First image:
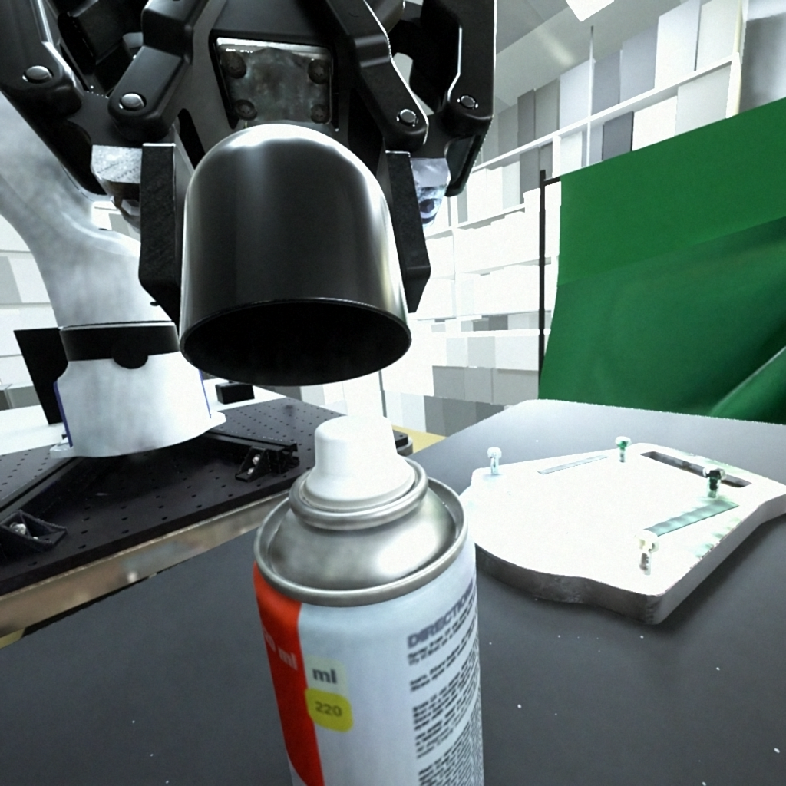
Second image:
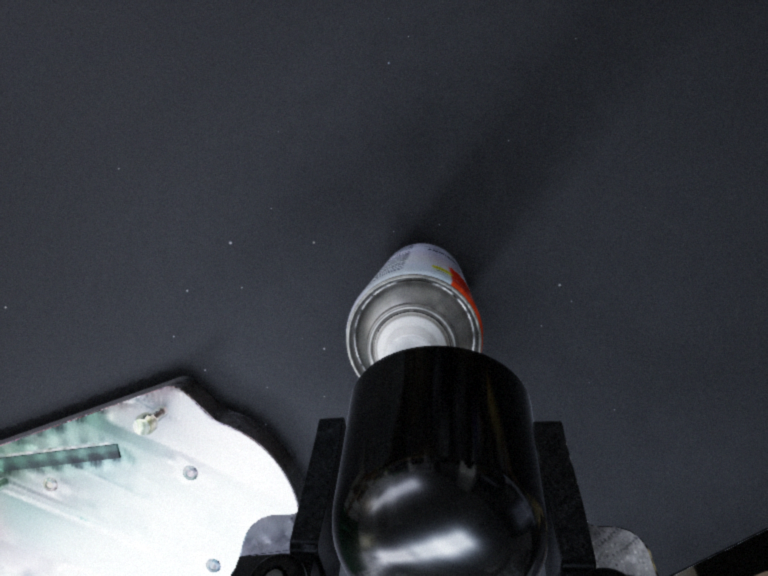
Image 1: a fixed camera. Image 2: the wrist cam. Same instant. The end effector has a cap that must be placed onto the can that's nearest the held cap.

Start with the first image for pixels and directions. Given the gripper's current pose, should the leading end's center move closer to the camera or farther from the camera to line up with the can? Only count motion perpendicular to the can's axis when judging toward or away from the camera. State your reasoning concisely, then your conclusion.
The first image: leading end at (305, 356), can at (352, 423)
The second image: leading end at (439, 411), can at (410, 360)
Let g be the gap along the axis, d the offset away from the first image's camera, and s the offset to the right in the first image
s ≈ -8.8 mm
In the first image it looks 17.9 mm out along the axis: 0.96 g + 0.28 d + 0.02 s = 17.9
In the second image it looks 13.5 mm out along the axis: 0.3 g + 0.94 d + 0.17 s = 13.5
Solving: g = 15.6 mm, d = 11.0 mm
=> Closer
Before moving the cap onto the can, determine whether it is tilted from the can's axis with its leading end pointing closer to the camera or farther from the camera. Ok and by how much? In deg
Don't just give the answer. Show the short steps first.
If it were straight, the cap would be seen about 85° from end-on
It's seen about 111° from end-on
Its tail end leans 111 - 85 = 26° farther from the camera, so its leading end points closer to the camera
=> 26° closer
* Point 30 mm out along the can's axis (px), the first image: (336, 288)
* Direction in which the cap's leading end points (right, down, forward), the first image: [0.13, 0.96, -0.24]
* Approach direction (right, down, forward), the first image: [0.08, 0.97, 0.21]
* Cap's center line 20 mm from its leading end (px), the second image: (438, 470)
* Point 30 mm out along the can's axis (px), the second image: (405, 394)
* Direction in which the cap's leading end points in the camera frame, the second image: [0.10, -0.58, 0.81]
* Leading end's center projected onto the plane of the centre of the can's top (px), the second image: (438, 392)
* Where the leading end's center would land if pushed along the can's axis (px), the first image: (314, 416)
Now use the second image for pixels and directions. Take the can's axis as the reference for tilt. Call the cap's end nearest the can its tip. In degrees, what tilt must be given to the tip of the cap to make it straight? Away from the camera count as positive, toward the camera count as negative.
+26°
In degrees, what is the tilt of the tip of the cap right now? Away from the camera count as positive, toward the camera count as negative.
-26°
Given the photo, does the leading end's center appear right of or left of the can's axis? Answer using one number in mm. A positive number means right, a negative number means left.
+9.7
